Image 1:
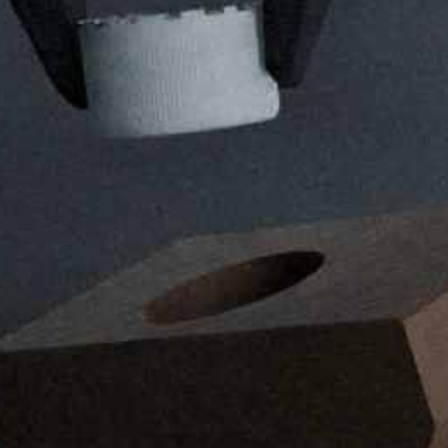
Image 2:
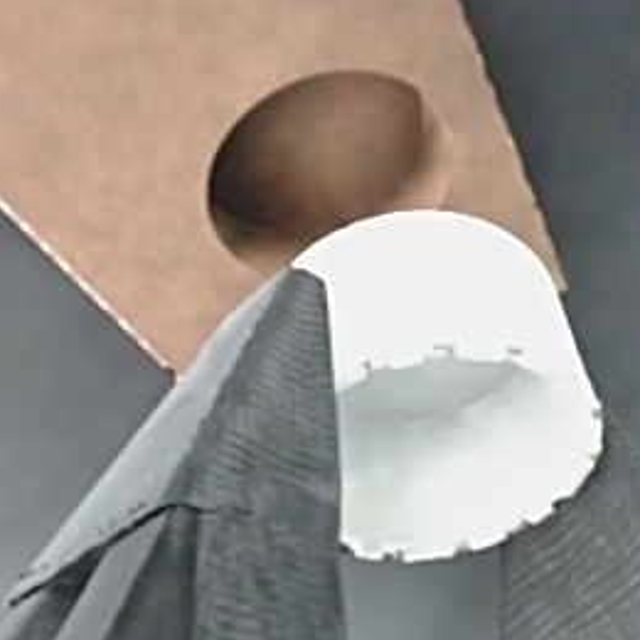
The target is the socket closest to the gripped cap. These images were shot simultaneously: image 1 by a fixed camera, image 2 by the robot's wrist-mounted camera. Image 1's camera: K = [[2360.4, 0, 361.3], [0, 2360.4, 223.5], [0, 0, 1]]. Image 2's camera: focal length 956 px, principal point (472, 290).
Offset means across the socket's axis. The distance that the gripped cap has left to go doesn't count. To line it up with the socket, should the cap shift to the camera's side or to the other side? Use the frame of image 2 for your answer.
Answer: the other side
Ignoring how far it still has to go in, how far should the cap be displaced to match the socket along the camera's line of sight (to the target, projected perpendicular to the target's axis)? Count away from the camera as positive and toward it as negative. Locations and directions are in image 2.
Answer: +1.9 mm
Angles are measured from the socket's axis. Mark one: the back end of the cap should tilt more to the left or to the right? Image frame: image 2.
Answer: right
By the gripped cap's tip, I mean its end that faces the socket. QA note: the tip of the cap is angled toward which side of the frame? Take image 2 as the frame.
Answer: Right
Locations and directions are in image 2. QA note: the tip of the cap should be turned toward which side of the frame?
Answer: Left
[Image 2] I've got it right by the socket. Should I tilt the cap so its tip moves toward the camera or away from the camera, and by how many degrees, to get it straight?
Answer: Tip toward the camera, 4°
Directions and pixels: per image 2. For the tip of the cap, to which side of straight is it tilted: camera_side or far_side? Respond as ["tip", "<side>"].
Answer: ["tip", "far_side"]
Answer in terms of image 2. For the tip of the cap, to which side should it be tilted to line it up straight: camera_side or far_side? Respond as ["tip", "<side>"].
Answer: ["tip", "camera_side"]
